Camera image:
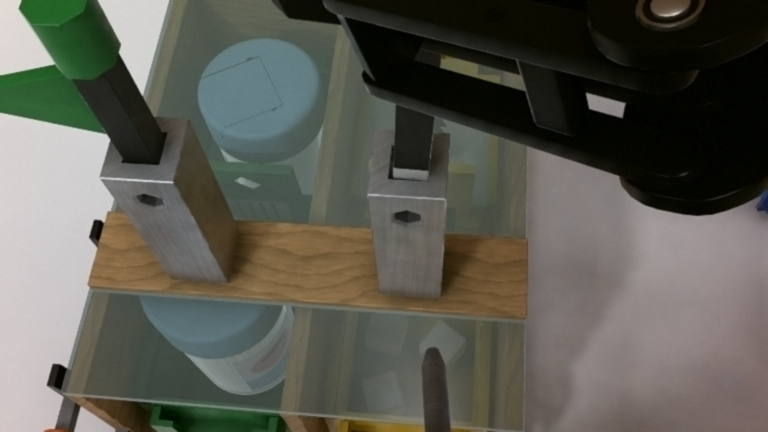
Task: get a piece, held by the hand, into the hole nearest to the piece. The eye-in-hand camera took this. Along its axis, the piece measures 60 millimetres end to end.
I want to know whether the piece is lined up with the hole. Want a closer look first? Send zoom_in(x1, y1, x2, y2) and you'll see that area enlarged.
zoom_in(250, 42, 640, 432)
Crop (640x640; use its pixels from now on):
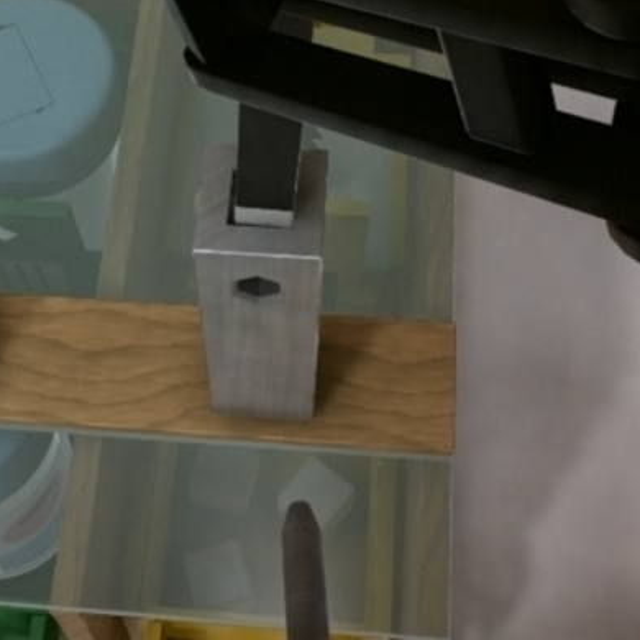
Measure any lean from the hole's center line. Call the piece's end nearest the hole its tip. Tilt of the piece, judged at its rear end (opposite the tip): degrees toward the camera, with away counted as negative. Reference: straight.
18.3°
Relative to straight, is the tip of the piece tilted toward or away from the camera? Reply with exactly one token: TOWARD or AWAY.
AWAY
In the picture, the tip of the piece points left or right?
left
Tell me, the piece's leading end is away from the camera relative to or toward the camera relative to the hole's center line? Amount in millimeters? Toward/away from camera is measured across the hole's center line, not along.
Away, 1.8 mm
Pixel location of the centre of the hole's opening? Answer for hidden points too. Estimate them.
(257,289)
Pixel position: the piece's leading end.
(299,505)
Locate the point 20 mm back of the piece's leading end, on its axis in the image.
(307,623)
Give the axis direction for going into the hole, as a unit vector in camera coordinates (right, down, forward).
[0.09, -0.89, 0.45]
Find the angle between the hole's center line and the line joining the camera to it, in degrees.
63.2°
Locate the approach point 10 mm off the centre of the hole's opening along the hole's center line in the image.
(252,346)
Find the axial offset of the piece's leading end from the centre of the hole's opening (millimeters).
34.8 mm
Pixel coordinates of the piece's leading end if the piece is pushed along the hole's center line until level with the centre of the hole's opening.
(313,299)
